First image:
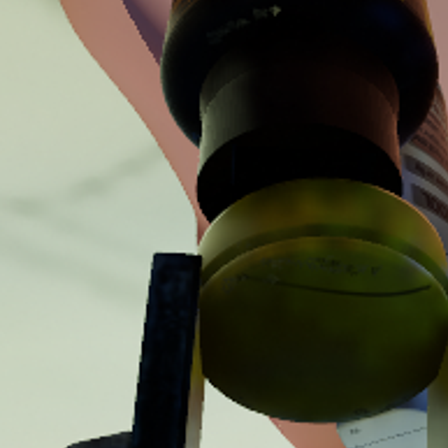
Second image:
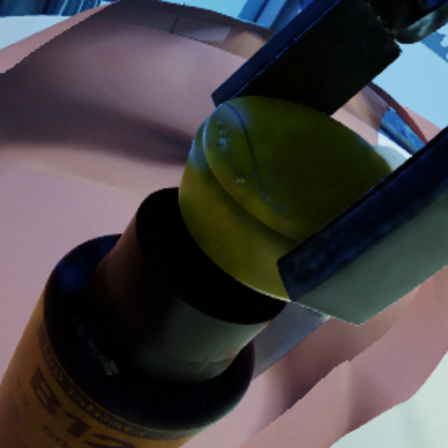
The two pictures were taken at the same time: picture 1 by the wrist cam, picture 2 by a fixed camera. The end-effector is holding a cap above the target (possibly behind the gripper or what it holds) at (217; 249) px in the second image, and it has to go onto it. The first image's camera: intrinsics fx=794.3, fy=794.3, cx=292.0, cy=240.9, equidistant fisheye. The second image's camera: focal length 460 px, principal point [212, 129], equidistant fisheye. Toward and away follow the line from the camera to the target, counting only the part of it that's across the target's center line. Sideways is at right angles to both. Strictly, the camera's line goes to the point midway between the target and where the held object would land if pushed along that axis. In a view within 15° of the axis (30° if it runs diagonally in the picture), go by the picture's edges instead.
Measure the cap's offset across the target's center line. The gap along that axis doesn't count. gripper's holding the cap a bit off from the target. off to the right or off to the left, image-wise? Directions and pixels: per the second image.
to the right
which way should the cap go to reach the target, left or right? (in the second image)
left
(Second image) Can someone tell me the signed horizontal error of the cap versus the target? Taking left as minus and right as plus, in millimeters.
+5.1 mm
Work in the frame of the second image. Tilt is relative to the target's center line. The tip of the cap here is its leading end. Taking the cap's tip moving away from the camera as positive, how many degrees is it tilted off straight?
9°
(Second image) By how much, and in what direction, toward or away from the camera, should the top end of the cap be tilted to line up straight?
9° away from the camera
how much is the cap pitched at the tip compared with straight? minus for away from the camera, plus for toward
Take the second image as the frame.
-9°
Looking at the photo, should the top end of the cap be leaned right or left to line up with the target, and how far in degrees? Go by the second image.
Right, 8°
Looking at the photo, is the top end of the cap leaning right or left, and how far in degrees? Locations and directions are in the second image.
Left, 8°
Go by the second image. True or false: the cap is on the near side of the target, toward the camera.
False
